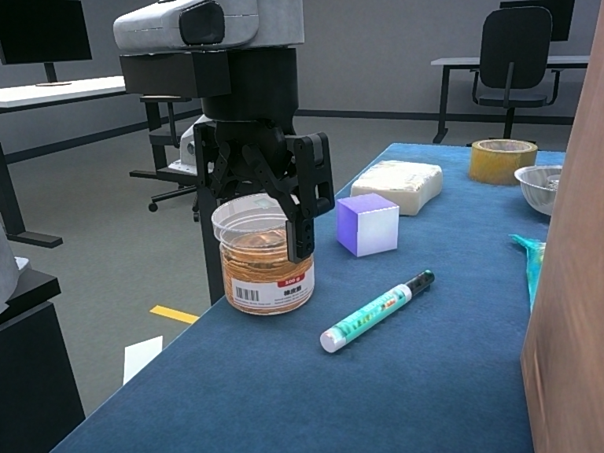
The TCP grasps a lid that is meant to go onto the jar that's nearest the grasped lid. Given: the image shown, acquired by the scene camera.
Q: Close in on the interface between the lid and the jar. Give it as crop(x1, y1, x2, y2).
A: crop(170, 160, 340, 330)
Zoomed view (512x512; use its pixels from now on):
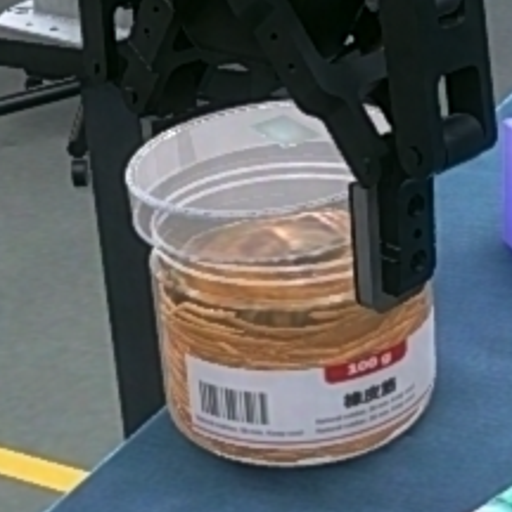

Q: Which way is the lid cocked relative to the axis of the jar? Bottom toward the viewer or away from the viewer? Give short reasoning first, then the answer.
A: If it were straight, the lid would be seen about 68° from end-on
It's seen about 66° from end-on
Its upper end leans 68 - 66 = 2° toward the viewer, so its bottom points away from the viewer
Answer: Away

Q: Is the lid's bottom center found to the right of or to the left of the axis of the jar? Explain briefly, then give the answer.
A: Bottom at (278, 197), jar at (289, 210)
Gap along the axis ≈ 4.9 mm
Pushed straight on, it lands at (279, 212)
Its miss has a component of 10.2 px to the left
Scale that way ≈ 3.46 px/mm
Offset = 10.2 / 3.46 = 2.9 mm
Answer: Left

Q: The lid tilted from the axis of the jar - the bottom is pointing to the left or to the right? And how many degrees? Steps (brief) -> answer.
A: Bottom at (278, 197)
10 mm back along its center line: (273, 165)
If it were straight, that would be at (275, 165)
The difference has a component of 2.2 px to the left
At about 3.52 px/mm, that's 2.2 / 3.52 = 0.6 mm
Its upper end leans asin(0.6 / 10) = 3° that way, so its bottom points to the right
Answer: 3° right

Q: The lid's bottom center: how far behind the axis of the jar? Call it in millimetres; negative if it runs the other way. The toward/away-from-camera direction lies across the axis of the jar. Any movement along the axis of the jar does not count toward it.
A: -1.6
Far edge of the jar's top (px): (285, 161)
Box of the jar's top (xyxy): [149, 161, 426, 268]
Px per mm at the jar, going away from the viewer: 1.3
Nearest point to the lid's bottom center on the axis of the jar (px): (288, 194)
